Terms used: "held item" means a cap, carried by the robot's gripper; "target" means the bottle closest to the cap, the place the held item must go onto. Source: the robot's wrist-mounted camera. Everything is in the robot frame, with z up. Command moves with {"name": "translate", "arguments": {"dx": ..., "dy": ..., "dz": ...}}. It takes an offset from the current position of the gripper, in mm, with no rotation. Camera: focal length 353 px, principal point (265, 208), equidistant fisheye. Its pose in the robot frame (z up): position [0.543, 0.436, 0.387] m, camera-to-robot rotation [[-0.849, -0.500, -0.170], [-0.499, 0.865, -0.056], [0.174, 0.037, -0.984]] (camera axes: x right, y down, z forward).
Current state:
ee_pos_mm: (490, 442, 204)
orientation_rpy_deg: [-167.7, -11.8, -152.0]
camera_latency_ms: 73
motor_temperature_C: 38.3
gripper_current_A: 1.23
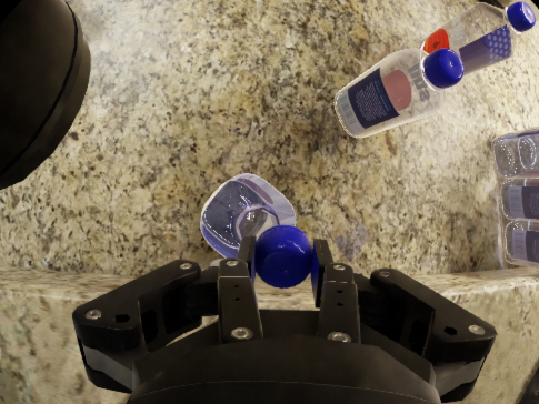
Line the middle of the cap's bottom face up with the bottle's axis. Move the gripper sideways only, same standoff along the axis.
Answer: {"name": "translate", "arguments": {"dx": 13, "dy": -3, "dz": 0}}

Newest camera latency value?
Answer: 73 ms
